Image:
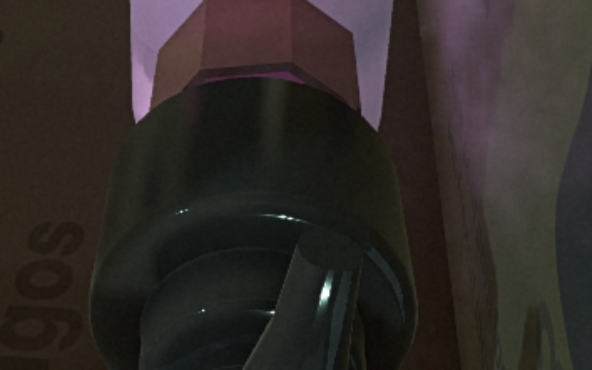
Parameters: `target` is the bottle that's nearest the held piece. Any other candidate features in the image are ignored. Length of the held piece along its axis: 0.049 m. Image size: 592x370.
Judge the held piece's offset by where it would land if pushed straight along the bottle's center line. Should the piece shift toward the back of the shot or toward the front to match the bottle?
Toward the back
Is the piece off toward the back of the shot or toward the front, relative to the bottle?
Toward the front
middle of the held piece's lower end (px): [253, 198]
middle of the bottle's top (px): [257, 155]
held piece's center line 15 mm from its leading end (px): [252, 283]
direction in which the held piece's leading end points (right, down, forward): [0.02, -0.51, 0.86]
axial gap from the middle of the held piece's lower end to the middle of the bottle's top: 11.1 mm
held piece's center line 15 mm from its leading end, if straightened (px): [252, 283]
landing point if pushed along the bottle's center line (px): [254, 145]
